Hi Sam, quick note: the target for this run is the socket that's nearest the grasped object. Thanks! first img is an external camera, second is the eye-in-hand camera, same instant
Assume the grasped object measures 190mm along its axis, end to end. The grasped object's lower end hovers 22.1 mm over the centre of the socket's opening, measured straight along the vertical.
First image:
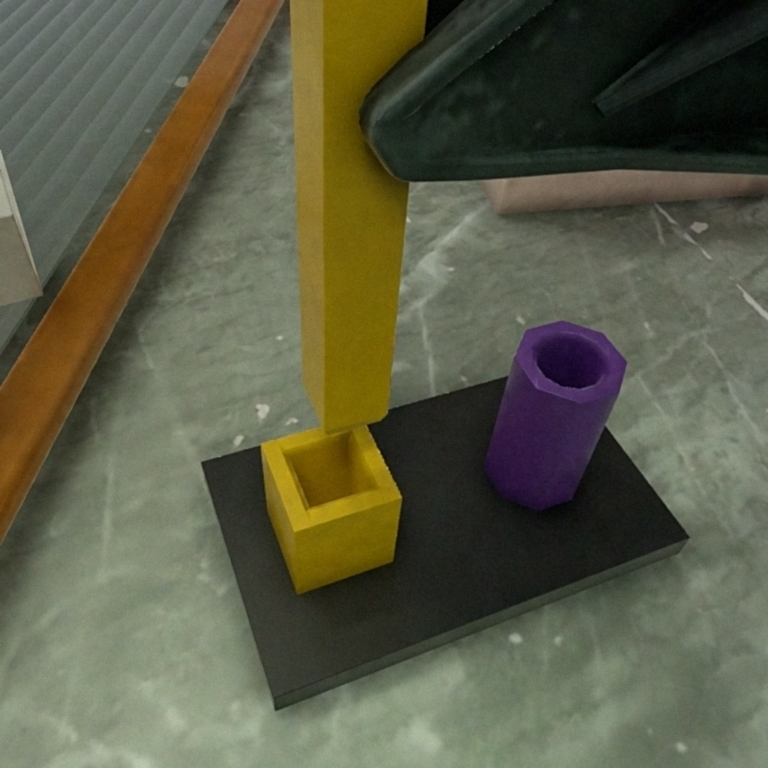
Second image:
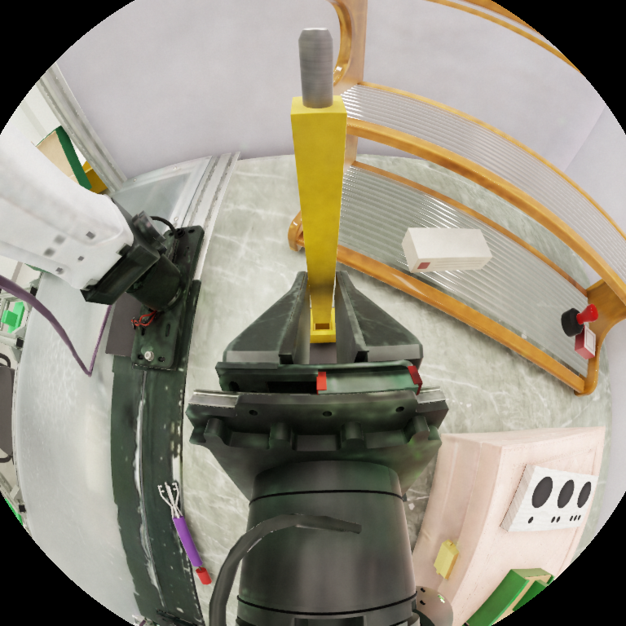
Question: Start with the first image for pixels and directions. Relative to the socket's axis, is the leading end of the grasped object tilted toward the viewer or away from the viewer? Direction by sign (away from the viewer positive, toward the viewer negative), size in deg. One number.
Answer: 0

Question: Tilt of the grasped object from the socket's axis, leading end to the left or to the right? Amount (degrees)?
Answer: 0°

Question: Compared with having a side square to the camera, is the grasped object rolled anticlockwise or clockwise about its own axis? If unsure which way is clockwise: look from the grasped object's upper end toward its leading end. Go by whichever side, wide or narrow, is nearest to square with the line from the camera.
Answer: anticlockwise

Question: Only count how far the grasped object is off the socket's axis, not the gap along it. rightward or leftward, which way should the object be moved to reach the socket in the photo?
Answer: leftward

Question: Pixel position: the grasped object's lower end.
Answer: (344, 407)

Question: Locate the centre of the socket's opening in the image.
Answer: (329, 469)

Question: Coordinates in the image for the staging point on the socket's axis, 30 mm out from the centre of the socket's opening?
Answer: (330, 384)

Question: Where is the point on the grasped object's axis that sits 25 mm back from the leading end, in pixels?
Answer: (347, 321)

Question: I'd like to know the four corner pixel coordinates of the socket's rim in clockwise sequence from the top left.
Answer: (284, 452), (350, 432), (376, 487), (306, 509)

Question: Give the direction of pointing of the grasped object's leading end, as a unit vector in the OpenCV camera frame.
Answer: [-0.06, 0.67, 0.74]

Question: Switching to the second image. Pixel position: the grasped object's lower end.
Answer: (321, 316)

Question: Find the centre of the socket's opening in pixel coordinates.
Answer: (322, 321)

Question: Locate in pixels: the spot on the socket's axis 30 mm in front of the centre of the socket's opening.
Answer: (322, 309)

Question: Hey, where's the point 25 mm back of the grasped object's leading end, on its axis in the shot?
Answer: (321, 305)

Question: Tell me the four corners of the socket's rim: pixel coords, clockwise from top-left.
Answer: (313, 313), (331, 312), (332, 329), (313, 330)

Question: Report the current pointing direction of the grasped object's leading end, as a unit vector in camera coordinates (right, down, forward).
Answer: [0.03, 0.35, 0.94]

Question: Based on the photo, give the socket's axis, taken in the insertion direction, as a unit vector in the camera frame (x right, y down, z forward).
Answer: [0.04, 0.35, 0.94]

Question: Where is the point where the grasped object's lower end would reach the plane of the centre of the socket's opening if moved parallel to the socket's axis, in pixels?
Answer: (321, 324)

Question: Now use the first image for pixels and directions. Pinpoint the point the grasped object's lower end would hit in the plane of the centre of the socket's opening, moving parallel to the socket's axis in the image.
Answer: (342, 468)

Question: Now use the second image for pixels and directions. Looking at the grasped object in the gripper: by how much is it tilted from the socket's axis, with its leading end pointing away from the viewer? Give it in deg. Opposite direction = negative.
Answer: 0
